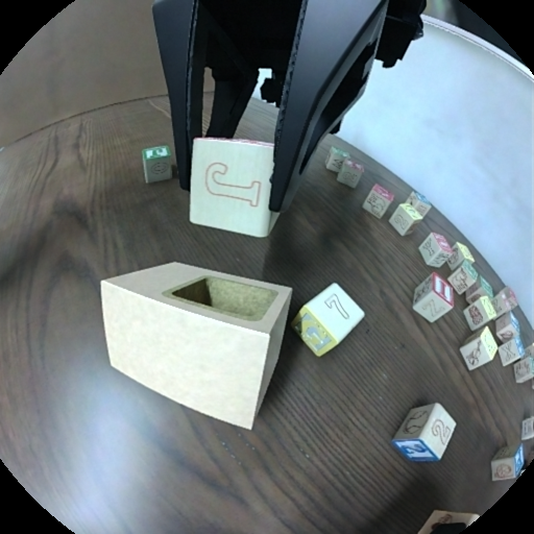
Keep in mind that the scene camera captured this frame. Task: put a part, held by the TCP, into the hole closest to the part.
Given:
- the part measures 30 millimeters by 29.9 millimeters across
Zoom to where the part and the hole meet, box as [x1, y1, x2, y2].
[70, 70, 330, 330]
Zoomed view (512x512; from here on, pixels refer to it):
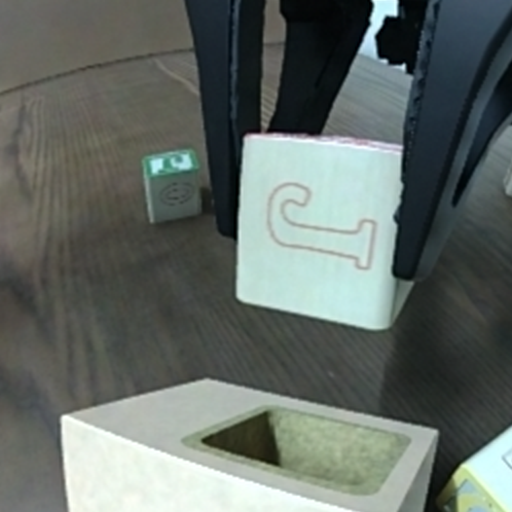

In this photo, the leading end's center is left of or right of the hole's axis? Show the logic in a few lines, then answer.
Leading end at (332, 289), hole at (306, 440)
Gap along the axis ≈ 30.2 mm
Pushed straight in, it lands at (313, 430)
Its miss has a component of 5.3 px right
Scale that way ≈ 4.79 px/mm
Offset = 5.3 / 4.79 = 1.1 mm
Answer: right

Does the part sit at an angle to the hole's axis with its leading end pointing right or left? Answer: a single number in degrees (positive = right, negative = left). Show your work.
Leading end at (332, 289)
30 mm back along its center line: (350, 141)
If it were straight, that would be at (355, 150)
The difference has a component of 6.9 px left
At about 5.11 px/mm, that's 6.9 / 5.11 = 1.4 mm
Its back end leans asin(1.4 / 30) = 3° that way, so its leading end points right
Answer: 3

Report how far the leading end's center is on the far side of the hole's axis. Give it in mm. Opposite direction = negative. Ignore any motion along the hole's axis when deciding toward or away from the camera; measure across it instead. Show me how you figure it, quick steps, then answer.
Leading end at (332, 289), hole at (306, 440)
Gap along the axis ≈ 30.2 mm
Pushed straight in, it lands at (313, 430)
Its miss has a component of 10.2 px away from the camera
Scale that way ≈ 1.51 px/mm
Offset = 10.2 / 1.51 = 6.8 mm
Answer: 6.8

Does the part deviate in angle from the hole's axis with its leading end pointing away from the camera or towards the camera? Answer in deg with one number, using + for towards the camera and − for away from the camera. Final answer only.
-21

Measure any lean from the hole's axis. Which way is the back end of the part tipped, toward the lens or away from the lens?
Toward the lens

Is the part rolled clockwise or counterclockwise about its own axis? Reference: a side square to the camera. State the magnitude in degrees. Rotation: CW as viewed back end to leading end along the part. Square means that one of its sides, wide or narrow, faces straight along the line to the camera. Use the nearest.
clockwise, 16 degrees

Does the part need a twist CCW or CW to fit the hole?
It needs a 5° twist CW.

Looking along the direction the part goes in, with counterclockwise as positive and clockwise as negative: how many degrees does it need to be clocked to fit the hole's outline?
-5°

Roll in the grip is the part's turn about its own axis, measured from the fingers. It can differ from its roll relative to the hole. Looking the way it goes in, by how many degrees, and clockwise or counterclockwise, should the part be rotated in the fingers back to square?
It should be rotated 6° clockwise back to square.

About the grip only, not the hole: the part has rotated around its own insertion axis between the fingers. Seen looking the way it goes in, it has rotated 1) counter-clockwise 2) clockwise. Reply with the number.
1
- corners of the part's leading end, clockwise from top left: (231, 301), (293, 258), (414, 282), (388, 334)
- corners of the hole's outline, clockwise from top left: (193, 441), (272, 407), (400, 437), (360, 489)
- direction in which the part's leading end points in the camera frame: [-0.15, 0.83, 0.54]
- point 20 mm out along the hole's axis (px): (319, 341)
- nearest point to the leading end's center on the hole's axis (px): (326, 288)
